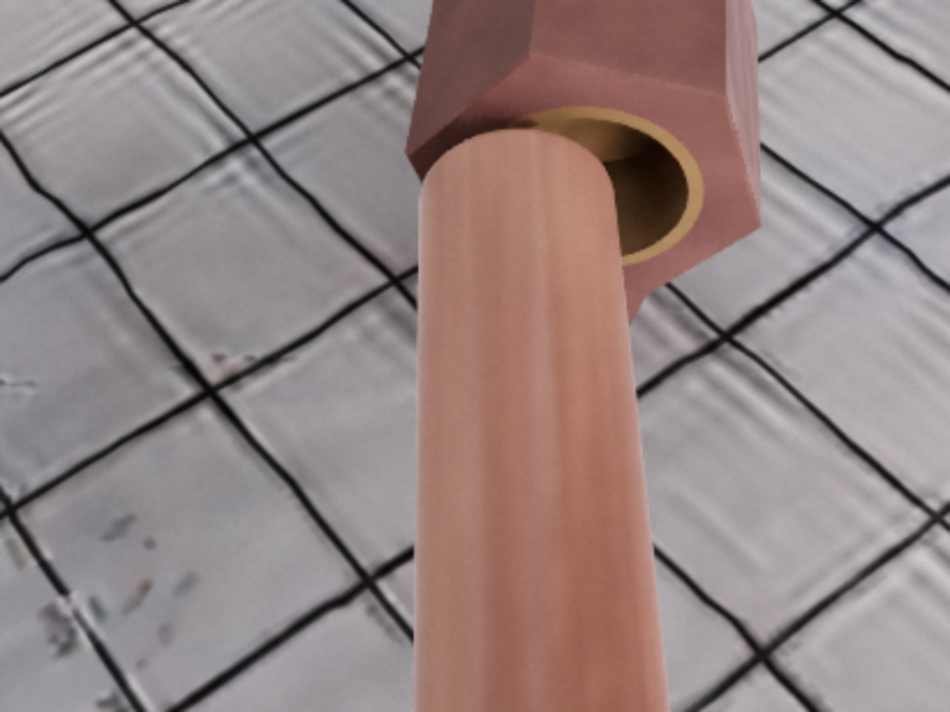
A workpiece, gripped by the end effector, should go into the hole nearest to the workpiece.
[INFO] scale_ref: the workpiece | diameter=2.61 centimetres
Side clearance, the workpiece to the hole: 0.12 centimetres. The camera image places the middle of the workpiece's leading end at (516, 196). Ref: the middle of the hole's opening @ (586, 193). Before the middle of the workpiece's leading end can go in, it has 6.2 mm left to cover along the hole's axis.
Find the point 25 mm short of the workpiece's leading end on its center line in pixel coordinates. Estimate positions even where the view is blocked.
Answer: (523, 341)
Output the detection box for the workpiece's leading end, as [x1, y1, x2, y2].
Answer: [419, 123, 612, 261]
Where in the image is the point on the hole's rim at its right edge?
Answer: (687, 203)
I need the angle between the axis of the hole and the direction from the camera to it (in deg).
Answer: 47
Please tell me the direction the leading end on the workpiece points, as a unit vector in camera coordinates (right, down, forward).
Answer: [-0.04, -0.80, 0.60]
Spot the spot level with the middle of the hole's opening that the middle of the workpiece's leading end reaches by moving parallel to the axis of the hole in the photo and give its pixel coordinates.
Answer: (520, 163)
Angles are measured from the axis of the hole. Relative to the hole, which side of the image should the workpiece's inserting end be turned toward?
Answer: Right
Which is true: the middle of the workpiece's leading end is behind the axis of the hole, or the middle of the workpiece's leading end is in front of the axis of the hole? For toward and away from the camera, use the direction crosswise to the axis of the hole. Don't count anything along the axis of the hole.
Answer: in front
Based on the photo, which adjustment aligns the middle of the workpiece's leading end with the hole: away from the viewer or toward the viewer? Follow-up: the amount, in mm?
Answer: 5 mm away
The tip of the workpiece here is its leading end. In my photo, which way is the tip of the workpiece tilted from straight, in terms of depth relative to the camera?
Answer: Away from the camera
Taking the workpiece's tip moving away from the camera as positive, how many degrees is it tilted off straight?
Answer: 2°
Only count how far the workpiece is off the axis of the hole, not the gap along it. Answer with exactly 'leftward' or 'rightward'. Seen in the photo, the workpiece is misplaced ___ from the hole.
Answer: leftward
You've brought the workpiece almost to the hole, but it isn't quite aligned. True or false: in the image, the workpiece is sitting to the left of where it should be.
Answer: True
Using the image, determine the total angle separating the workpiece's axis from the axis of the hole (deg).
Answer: 7
